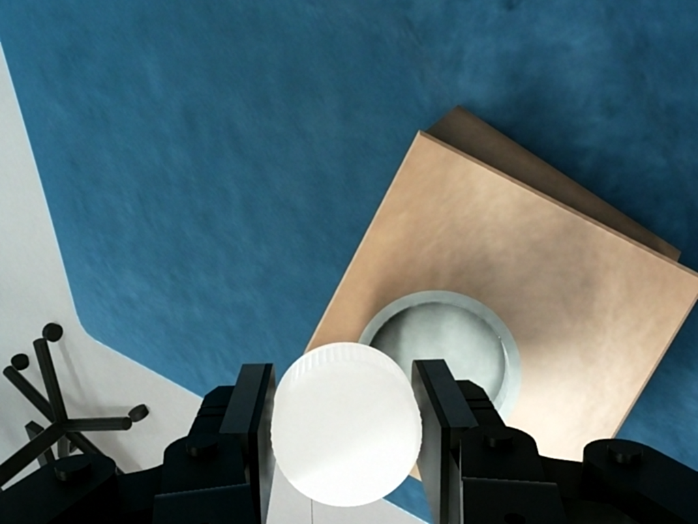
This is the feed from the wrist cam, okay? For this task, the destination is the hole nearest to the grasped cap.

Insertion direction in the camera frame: [0.09, -0.11, 0.99]
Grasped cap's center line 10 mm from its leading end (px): (346, 427)
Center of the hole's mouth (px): (436, 373)
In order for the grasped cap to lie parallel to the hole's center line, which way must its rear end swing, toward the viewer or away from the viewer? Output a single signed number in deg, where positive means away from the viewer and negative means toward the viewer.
1
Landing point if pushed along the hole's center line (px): (354, 381)
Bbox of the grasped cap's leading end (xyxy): [272, 342, 415, 481]
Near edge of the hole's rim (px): (444, 302)
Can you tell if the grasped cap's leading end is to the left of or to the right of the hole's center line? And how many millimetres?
Left, 20.7 mm
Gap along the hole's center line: 24.9 mm
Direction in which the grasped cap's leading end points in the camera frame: [-0.05, -0.10, 0.99]
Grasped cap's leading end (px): (344, 412)
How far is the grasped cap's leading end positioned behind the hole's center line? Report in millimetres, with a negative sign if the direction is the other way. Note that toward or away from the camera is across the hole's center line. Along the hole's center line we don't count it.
4.6
